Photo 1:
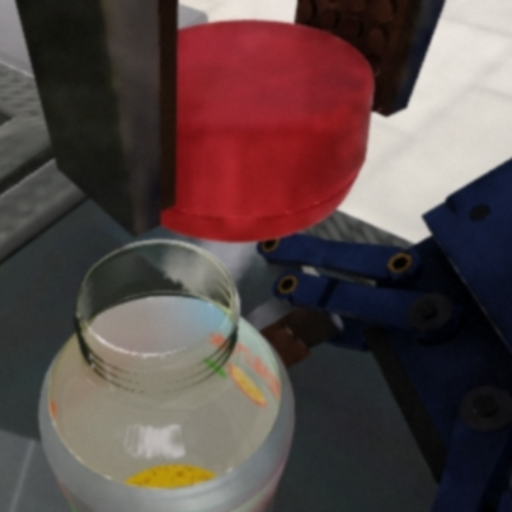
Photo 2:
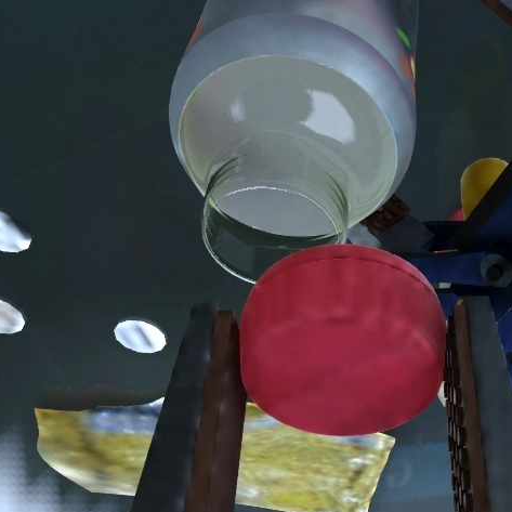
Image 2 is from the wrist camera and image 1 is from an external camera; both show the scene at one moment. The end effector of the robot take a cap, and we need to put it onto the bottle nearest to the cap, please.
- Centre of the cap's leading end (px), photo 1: (233, 176)
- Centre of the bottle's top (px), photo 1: (154, 294)
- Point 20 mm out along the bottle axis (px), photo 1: (146, 209)
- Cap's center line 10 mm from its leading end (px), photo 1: (237, 119)
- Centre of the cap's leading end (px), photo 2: (343, 311)
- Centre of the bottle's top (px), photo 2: (271, 240)
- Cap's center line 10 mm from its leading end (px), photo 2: (342, 349)
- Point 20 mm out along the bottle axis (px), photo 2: (257, 310)
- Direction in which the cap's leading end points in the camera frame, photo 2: [0.00, -0.76, 0.65]
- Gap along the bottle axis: 0.018 m
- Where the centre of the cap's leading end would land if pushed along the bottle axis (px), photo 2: (350, 245)
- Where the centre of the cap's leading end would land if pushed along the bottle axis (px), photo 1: (228, 256)
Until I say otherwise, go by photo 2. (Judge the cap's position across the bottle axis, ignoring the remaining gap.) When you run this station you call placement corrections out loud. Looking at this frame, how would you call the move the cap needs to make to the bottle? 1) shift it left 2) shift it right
1
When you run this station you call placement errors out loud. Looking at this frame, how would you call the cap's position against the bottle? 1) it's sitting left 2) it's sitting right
2
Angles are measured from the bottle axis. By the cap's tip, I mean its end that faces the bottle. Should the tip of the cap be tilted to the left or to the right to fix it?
The tip should be tilted to the right.
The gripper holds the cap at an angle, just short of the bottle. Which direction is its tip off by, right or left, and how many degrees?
Left, 3 degrees
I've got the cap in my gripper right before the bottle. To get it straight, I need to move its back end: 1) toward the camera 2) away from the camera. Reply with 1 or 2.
2
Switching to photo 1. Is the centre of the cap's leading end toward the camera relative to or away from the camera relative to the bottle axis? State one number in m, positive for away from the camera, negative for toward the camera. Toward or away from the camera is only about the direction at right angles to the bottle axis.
0.009
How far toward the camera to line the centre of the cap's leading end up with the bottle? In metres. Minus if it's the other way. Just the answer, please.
0.009
